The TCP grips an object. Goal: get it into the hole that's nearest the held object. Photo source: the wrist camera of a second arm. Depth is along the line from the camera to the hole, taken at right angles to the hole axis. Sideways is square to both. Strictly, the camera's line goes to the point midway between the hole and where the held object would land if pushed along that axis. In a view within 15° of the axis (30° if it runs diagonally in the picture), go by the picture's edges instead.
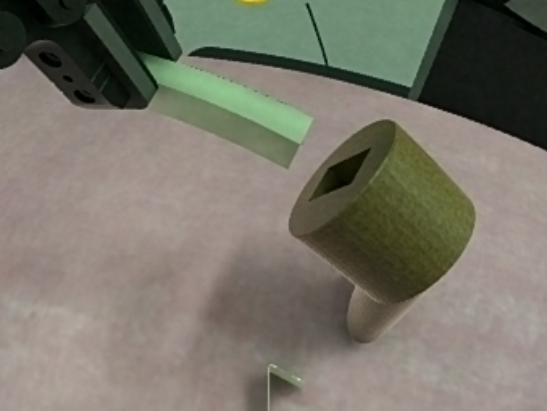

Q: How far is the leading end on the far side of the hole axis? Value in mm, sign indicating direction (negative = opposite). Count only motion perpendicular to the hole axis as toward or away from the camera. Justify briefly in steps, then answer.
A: Leading end at [300, 144], hole at [338, 174]
Gap along the axis ≈ 17.0 mm
Pushed straight in, it lands at [343, 179]
Its miss has a component of 6.7 px to the near side
Scale that way ≈ 0.99 px/mm
Offset = 6.7 / 0.99 = 6.8 mm
=> -6.8

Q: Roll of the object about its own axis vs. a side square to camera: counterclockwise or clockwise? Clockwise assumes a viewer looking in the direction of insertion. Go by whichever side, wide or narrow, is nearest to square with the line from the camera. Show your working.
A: Across its leading end, its midline runs from [293, 157] to [306, 131]
Square to the camera, that would run from [292, 159] to [307, 129]
So it's rolled about 28° counterclockwise
=> Counterclockwise

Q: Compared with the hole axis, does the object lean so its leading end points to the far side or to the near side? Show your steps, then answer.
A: If it were straight, the object would be seen about 78° from end-on
It's seen about 89° from end-on
Its back end leans 89 - 78 = 11° to the far side, so its leading end points to the near side
=> Near side

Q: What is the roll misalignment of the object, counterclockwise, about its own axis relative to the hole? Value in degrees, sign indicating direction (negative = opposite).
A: -5

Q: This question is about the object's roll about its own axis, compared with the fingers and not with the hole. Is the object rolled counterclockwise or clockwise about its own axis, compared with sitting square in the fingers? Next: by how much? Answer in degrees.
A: 5 deg clockwise

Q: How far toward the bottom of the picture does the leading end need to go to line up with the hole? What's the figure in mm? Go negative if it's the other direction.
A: -0.3

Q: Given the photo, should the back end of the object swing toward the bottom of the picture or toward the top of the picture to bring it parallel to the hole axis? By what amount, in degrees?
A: 14 deg up
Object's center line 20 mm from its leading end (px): [236, 117]
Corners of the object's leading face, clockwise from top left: [313, 117], [300, 144], [287, 169], [299, 144]
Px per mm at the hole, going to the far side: 1.0
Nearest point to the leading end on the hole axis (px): [297, 141]
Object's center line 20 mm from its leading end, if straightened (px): [244, 103]
